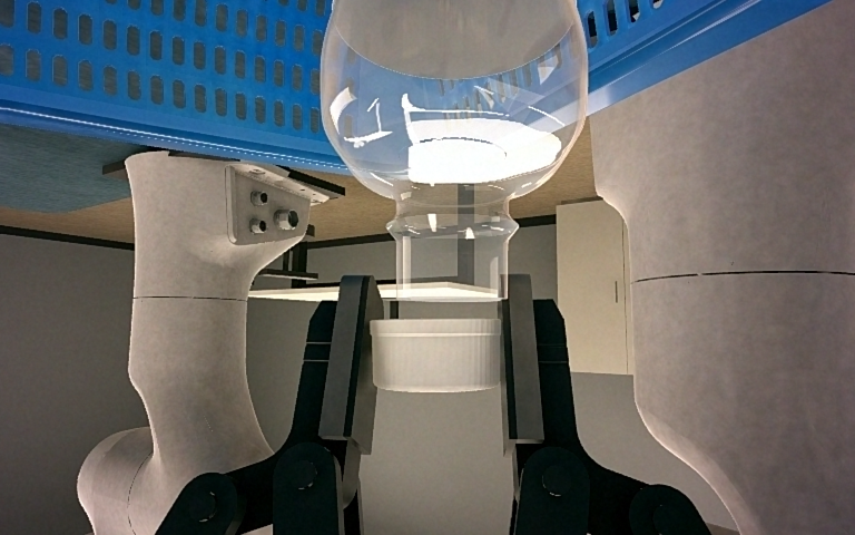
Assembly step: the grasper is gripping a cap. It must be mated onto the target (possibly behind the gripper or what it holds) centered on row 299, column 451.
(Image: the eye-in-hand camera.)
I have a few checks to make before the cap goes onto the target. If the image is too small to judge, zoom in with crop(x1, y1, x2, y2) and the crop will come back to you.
crop(320, 240, 570, 490)
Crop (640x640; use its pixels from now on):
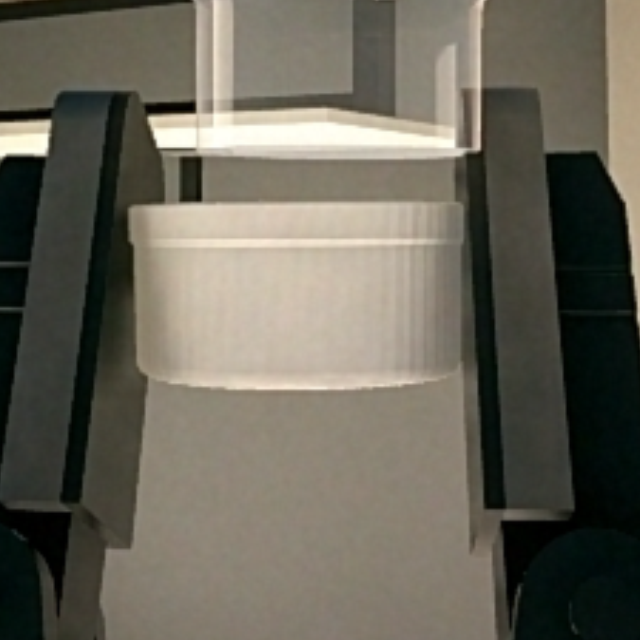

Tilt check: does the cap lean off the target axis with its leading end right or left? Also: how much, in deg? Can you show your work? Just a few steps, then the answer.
Leading end at [297, 205]
10 mm back along its center line: [298, 317]
If it were straight, that would be at [296, 316]
The difference has a component of 1.9 px right
At about 11.08 px/mm, that's 1.9 / 11.08 = 0.2 mm
Its tail end leans asin(0.2 / 10) = 1° that way, so its leading end points left
Answer: left, 1°
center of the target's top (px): [337, 152]
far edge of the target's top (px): [335, 159]
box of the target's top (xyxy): [196, 143, 480, 159]
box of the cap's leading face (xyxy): [129, 200, 465, 209]
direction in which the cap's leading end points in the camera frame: [-0.01, -0.99, 0.12]
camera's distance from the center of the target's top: 11.7 cm
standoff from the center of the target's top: 4.6 mm
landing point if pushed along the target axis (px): [297, 155]
